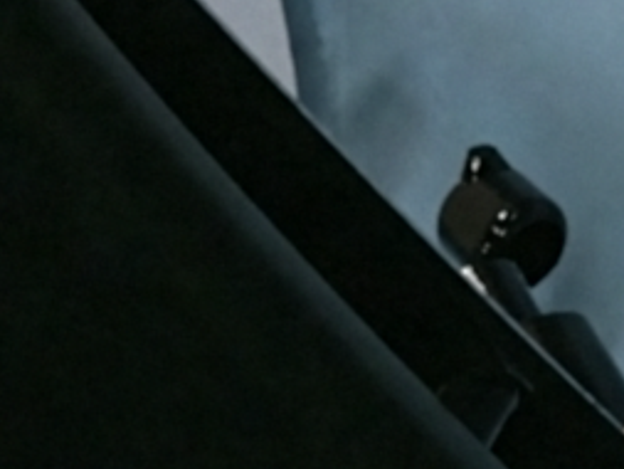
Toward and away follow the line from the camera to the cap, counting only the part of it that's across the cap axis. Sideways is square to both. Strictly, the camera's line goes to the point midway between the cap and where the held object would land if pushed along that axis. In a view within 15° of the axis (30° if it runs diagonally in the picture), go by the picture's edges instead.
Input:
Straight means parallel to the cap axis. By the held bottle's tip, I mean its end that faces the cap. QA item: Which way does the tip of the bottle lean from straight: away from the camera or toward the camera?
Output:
The tip leans 11° toward the camera.

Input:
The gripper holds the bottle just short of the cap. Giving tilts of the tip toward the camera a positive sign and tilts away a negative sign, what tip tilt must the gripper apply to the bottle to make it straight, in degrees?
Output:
-11°

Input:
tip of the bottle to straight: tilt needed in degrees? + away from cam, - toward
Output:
+11°

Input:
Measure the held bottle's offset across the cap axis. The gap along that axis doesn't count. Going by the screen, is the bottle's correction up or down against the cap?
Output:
The correction is up on the screen.

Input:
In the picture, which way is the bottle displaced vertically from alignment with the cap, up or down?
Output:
Down

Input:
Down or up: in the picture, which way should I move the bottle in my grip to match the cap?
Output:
up

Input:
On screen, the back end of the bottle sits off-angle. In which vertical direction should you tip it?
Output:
Up

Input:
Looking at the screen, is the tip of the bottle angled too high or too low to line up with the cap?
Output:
Too high

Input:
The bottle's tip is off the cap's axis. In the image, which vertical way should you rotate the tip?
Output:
Down

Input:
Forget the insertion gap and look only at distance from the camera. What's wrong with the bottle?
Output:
Too close to the camera.
